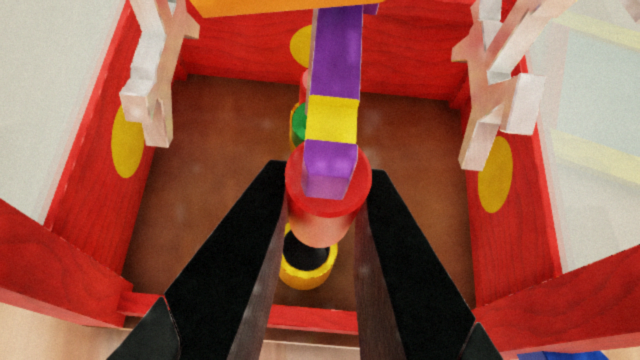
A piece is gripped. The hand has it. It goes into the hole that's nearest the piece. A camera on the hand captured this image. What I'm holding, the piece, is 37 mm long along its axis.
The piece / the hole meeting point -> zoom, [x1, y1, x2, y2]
[220, 170, 410, 360]
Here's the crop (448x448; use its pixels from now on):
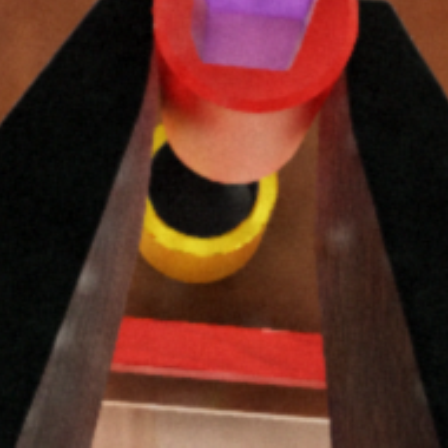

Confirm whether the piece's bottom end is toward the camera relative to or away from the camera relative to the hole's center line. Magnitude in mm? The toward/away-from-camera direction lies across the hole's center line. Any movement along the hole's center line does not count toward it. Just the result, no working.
Toward, 4 mm

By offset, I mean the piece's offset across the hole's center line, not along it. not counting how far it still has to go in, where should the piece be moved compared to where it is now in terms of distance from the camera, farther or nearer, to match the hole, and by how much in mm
farther, 4 mm

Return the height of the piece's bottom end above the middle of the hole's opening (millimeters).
39 mm

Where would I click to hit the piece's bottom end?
(234, 112)

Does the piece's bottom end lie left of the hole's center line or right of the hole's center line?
Right

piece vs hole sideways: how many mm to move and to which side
2 mm, left

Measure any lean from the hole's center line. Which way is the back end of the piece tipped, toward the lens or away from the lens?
Toward the lens

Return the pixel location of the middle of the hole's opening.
(203, 180)

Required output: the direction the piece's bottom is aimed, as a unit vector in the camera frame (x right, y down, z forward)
[-0.05, 0.30, 0.95]

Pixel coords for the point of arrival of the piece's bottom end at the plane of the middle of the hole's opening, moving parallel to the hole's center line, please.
(213, 214)

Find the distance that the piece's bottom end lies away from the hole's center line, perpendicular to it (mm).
5 mm
